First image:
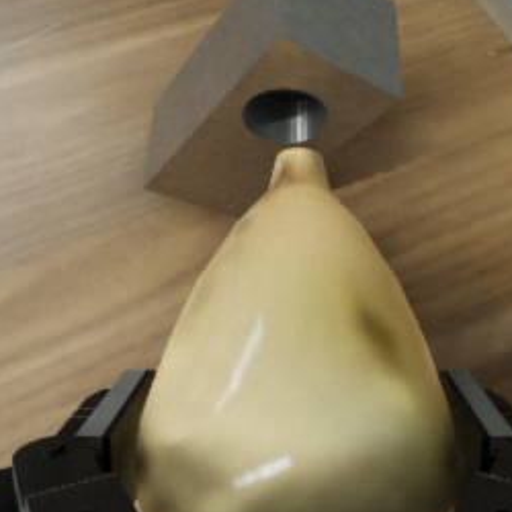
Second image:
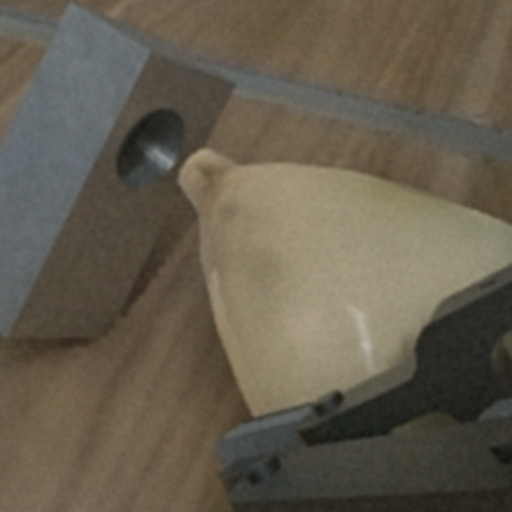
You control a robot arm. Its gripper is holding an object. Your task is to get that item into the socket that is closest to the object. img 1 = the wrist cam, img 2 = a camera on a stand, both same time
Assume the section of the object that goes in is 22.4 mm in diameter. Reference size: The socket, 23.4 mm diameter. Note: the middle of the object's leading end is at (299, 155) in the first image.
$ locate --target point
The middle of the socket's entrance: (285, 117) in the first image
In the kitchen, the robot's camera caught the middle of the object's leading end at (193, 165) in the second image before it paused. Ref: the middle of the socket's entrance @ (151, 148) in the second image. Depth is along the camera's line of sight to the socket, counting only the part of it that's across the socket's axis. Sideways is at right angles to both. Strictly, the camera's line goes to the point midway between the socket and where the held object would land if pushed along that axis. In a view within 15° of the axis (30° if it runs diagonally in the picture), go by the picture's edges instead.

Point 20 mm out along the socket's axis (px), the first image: (284, 180)
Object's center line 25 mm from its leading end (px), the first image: (298, 246)
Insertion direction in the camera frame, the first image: [0.00, -0.90, 0.43]
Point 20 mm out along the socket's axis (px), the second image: (203, 187)
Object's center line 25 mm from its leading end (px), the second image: (263, 228)
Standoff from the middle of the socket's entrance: 12.2 mm
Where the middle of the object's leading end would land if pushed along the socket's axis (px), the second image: (163, 143)
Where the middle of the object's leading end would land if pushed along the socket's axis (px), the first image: (299, 117)
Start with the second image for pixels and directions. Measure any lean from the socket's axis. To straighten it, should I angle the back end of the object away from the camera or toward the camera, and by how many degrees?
Toward the camera, 6 degrees
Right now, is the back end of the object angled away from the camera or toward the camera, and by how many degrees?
Away from the camera, 6 degrees
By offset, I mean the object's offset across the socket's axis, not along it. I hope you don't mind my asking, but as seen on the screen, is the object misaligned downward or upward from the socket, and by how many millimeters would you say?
Upward, 3.0 mm
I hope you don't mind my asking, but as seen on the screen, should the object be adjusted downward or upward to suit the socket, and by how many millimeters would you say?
Downward, 3.0 mm
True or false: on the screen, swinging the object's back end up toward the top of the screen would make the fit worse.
False
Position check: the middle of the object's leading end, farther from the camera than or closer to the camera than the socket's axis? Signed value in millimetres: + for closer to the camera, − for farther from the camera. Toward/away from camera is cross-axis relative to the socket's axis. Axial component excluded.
-2.5
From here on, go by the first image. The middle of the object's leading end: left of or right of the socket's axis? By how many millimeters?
3.9 mm right
